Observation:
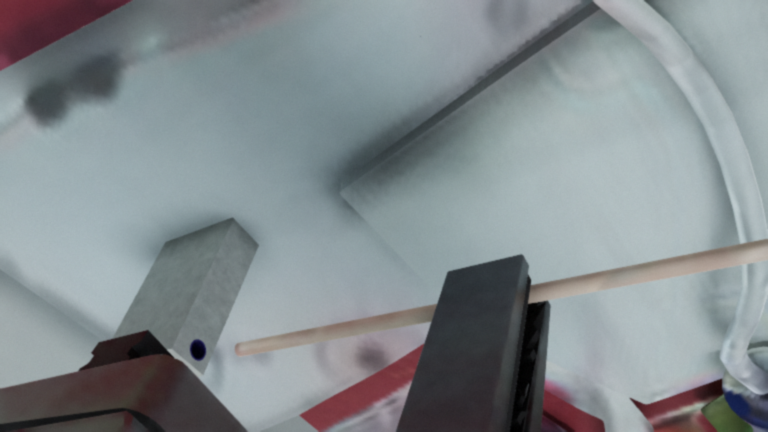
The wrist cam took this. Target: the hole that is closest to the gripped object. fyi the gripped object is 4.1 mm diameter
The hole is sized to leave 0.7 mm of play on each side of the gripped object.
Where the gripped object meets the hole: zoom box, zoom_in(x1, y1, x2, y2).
zoom_in(160, 262, 330, 432)
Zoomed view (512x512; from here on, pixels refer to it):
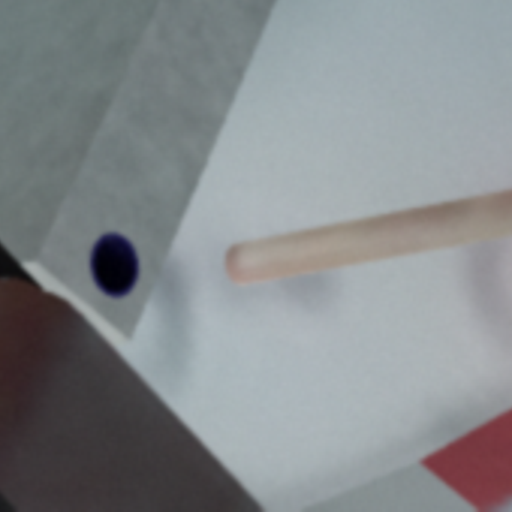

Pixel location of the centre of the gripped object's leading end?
(236, 264)

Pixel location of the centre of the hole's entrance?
(114, 265)

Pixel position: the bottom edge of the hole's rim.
(119, 292)

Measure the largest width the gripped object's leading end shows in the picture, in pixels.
42 px

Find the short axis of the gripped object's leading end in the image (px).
29 px

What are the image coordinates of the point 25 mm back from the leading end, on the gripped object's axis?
(433, 227)

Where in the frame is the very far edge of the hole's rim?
(134, 261)

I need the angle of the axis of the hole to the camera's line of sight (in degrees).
44°

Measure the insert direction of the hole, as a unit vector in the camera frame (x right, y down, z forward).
[-0.83, 0.25, 0.50]

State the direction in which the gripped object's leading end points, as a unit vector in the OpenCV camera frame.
[-0.83, 0.23, 0.50]

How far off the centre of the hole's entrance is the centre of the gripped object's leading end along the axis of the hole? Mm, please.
16.3 mm

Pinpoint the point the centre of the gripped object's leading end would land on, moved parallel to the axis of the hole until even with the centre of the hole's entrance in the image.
(120, 289)
